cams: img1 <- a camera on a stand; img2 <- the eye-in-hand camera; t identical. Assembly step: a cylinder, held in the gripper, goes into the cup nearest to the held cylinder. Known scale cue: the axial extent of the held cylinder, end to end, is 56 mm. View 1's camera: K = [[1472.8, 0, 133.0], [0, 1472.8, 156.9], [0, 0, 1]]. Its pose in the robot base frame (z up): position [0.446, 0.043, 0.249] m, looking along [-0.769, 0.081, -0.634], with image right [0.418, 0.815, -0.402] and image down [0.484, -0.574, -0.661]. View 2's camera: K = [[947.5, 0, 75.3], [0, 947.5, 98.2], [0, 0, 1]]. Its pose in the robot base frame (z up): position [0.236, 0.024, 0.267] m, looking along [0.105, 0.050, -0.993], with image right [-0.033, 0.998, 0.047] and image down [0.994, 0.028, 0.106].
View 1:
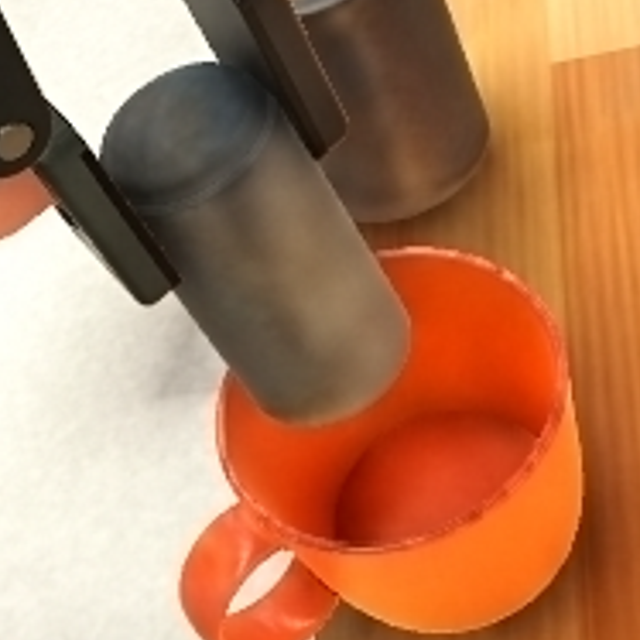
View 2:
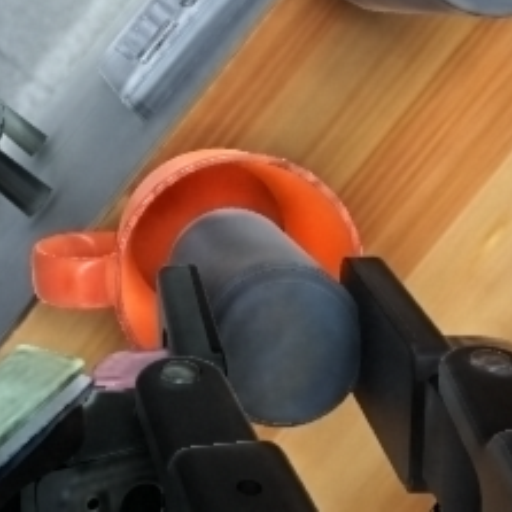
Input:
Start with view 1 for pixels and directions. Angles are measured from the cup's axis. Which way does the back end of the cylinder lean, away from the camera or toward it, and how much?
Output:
Away from the camera, 2 degrees.
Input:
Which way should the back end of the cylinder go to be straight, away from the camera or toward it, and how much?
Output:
Toward the camera, 2 degrees.
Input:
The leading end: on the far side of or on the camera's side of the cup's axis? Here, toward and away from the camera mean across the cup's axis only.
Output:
far side
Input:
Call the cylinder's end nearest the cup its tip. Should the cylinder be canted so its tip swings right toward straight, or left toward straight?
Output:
Left
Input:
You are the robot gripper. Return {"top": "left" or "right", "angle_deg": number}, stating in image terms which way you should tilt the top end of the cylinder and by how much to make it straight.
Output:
{"top": "right", "angle_deg": 3}
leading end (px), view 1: [328, 353]
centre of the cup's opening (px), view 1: [382, 388]
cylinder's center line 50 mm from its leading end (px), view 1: [189, 145]
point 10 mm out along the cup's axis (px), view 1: [363, 352]
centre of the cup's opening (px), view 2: [239, 278]
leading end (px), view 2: [230, 271]
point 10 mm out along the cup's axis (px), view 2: [249, 292]
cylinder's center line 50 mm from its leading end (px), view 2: [280, 342]
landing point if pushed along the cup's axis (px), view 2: [222, 259]
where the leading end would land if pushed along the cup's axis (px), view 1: [346, 386]
